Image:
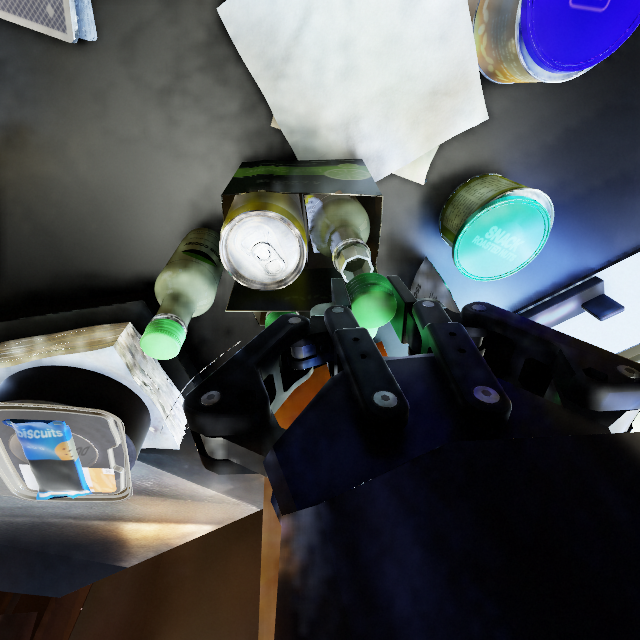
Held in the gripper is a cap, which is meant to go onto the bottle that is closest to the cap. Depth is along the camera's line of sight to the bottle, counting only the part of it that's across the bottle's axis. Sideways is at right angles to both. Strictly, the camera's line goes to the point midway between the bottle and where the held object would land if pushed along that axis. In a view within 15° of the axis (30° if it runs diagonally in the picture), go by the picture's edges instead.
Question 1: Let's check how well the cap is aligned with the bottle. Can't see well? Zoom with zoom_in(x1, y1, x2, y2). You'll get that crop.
zoom_in(320, 220, 420, 320)
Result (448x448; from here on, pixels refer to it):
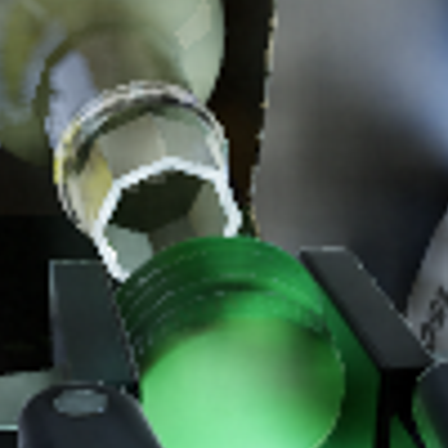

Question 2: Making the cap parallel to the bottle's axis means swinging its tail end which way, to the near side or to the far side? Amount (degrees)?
Near side, 3°

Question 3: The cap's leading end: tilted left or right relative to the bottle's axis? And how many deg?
Right, 4°

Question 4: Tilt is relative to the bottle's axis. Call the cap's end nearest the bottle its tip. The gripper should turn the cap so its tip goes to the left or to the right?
So the tip goes to the left.

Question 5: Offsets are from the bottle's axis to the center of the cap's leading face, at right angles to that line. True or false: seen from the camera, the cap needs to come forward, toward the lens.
False
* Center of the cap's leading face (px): [208, 319]
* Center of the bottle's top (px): [166, 227]
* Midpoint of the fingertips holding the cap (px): [195, 322]
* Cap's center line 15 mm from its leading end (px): [230, 398]
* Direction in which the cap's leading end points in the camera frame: [-0.05, -0.66, 0.75]
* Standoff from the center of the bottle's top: 27.4 mm
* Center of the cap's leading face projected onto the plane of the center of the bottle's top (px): [162, 212]
